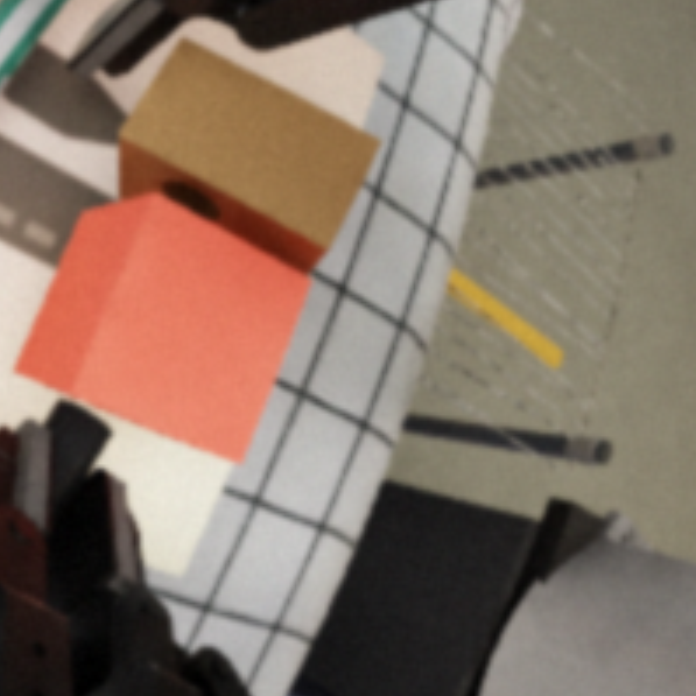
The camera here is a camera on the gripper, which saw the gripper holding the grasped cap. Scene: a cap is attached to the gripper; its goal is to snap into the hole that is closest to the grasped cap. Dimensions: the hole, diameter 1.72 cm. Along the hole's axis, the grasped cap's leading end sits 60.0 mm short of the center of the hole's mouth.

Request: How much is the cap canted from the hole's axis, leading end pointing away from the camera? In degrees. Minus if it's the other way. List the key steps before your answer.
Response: If it were straight, the cap would be seen about 87° from end-on
It's seen about 78° from end-on
Its back end leans 87 - 78 = 9° towards the camera, so its leading end points away from the camera
Final answer: 9

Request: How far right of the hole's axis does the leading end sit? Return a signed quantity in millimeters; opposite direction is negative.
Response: 5.2

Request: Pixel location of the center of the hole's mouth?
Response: (191, 200)

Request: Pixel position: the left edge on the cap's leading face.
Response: (57, 399)

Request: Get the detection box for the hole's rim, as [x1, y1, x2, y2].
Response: [161, 180, 220, 220]

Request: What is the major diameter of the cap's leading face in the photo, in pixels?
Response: 65 px

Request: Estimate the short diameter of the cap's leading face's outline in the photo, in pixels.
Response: 13 px

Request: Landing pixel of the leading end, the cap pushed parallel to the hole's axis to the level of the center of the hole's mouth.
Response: (207, 212)

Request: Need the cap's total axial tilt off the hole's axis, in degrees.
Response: 9°

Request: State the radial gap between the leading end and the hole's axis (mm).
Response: 5.5 mm
